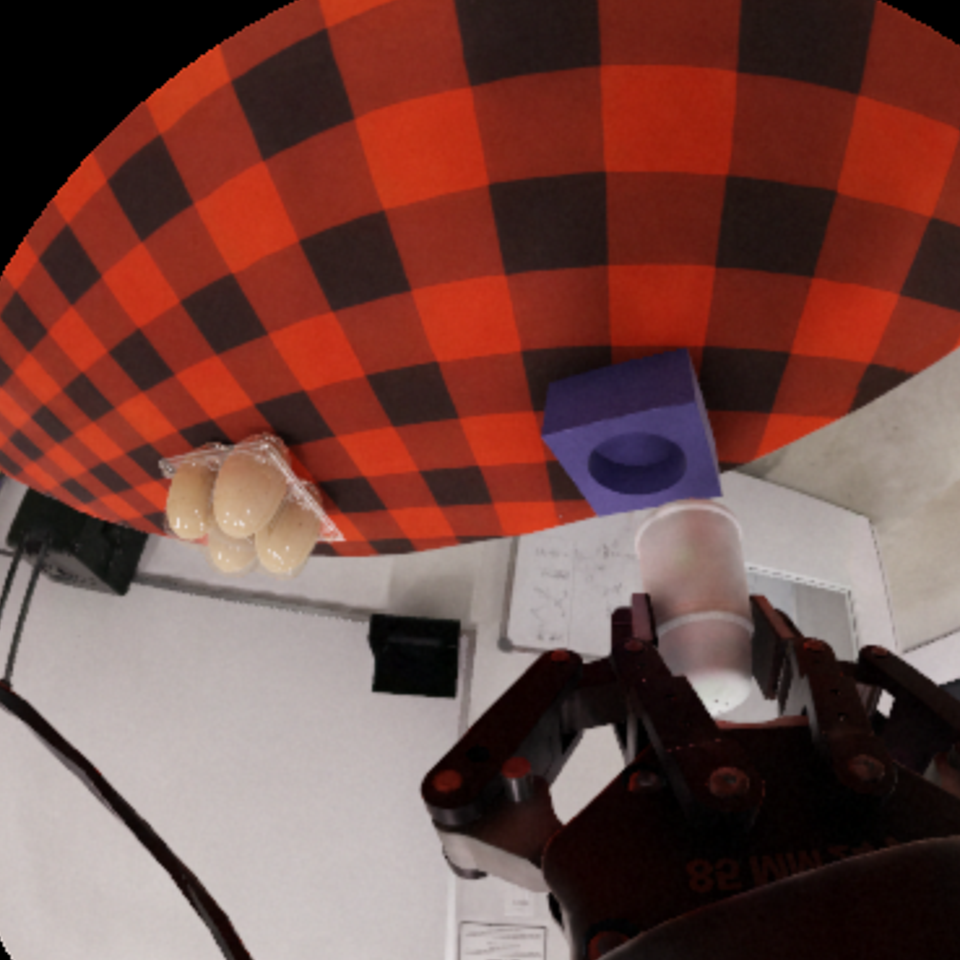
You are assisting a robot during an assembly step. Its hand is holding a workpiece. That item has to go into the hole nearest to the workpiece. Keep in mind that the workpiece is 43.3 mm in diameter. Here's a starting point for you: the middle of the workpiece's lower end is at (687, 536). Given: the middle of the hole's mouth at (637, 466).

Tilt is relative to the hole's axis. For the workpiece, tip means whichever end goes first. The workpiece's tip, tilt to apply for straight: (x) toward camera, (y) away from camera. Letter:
x

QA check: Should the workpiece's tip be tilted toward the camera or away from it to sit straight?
The tip should be tilted 11° toward the camera.

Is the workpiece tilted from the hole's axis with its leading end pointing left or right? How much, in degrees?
left, 3°

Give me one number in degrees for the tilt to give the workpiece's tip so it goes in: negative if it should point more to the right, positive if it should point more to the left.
-3°

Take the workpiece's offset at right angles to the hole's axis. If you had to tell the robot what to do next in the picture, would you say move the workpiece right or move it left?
I'd say move it left.

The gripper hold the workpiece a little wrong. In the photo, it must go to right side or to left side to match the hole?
Left side
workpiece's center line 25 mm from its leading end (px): (695, 586)
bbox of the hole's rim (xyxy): [587, 432, 687, 494]
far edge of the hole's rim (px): (640, 495)
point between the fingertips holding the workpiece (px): (696, 615)
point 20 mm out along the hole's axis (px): (638, 501)
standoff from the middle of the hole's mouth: 40.6 mm
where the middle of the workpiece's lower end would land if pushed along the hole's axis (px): (681, 459)
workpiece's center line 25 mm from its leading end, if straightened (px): (691, 592)
